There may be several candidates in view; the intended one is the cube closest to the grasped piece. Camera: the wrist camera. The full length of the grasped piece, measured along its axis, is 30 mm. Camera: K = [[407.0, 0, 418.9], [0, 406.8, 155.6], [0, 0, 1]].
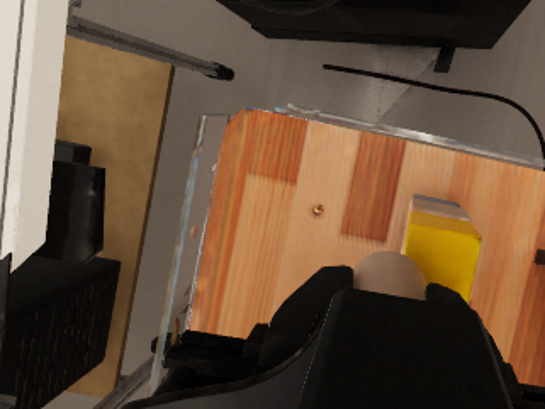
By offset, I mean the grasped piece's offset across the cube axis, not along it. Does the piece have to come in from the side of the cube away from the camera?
Yes

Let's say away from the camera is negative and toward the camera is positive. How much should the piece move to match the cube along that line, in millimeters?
+3 mm

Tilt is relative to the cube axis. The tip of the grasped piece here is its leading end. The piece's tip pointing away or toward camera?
toward

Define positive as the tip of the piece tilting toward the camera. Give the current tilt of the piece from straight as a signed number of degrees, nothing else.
9
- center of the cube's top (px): (439,265)
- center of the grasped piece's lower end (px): (386,285)
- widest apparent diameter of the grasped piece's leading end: 78 px
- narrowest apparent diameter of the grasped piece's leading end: 70 px
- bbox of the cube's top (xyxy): [396, 224, 483, 305]
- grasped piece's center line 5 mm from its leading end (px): (386,293)
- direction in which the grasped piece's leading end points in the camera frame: [-0.03, -0.22, 0.97]
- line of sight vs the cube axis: 19°
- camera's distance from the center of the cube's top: 16.9 cm
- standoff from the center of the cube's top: 10 mm
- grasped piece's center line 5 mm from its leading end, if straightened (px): (386,291)
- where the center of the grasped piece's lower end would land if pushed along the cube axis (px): (387,276)
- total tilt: 9°
